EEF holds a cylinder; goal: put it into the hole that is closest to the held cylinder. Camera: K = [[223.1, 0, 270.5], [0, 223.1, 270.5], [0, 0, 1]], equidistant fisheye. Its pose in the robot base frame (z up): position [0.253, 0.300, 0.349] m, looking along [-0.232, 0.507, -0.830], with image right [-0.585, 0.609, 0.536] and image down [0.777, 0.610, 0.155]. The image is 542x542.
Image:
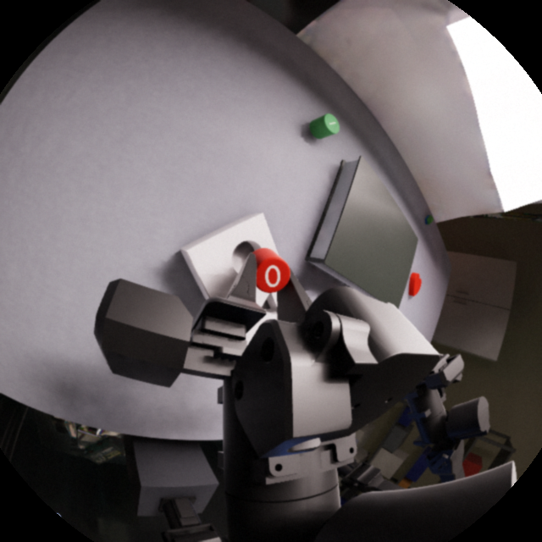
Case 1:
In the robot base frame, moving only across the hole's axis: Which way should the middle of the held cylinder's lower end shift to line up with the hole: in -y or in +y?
-y
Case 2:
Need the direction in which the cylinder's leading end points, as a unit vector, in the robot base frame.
[-0.31, 0.05, -0.95]
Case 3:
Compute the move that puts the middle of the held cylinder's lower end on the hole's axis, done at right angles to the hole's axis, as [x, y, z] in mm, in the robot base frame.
[2.1, -7.1, 0.0]
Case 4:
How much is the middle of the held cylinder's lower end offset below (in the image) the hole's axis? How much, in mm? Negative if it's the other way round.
1
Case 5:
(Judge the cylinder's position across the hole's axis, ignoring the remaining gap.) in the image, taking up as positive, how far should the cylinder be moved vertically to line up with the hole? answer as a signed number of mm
+1 mm
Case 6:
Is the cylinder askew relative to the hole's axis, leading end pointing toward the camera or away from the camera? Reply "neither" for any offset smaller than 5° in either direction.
away
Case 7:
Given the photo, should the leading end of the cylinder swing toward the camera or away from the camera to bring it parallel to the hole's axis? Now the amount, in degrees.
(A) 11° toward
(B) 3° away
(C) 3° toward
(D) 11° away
A
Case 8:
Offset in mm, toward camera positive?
-7 mm
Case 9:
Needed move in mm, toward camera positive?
7 mm
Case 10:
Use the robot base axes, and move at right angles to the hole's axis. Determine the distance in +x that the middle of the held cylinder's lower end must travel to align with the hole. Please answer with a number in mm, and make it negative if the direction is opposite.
2
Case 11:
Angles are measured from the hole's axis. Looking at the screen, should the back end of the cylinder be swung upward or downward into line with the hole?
upward
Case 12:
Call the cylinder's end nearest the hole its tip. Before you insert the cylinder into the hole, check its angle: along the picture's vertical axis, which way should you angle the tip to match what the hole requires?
Down
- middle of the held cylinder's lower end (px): [262, 263]
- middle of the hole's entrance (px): [248, 258]
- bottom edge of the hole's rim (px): [244, 276]
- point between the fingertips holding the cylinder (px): [265, 263]
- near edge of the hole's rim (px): [232, 254]
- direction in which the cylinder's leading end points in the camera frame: [-0.29, -0.36, 0.89]
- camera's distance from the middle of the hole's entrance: 19.7 cm
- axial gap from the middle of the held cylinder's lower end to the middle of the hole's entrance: 14 mm
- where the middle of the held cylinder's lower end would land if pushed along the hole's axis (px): [255, 261]
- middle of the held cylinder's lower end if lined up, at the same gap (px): [255, 260]
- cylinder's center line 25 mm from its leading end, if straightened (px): [279, 267]
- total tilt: 18°
